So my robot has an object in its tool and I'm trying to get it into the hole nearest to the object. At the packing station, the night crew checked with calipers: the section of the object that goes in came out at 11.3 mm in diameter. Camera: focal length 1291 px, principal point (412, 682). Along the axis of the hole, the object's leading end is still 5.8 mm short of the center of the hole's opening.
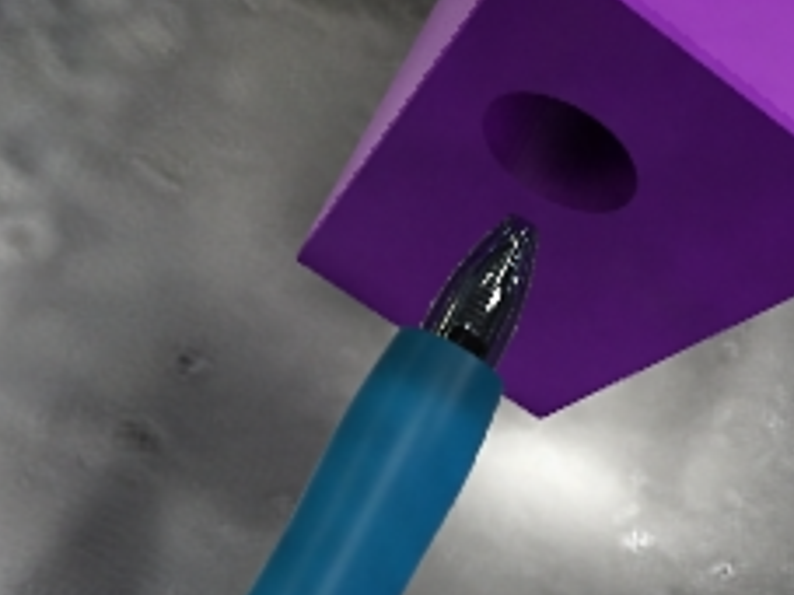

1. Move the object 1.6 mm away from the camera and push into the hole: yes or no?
No. That move goes the wrong way. Swing the object's tail end 7° toward the camera, pivoting on its leading end. Shift the object 1.6 mm toward the camera. Then push it straight in.
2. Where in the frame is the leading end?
(523, 224)
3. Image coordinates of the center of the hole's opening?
(558, 155)
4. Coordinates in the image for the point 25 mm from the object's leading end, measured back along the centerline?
(377, 501)
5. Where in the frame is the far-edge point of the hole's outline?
(537, 195)
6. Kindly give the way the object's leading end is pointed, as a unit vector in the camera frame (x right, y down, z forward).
[0.46, -0.89, 0.02]
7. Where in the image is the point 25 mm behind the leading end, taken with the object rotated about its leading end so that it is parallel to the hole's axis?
(381, 494)
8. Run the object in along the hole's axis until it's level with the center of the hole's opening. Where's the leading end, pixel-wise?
(554, 165)
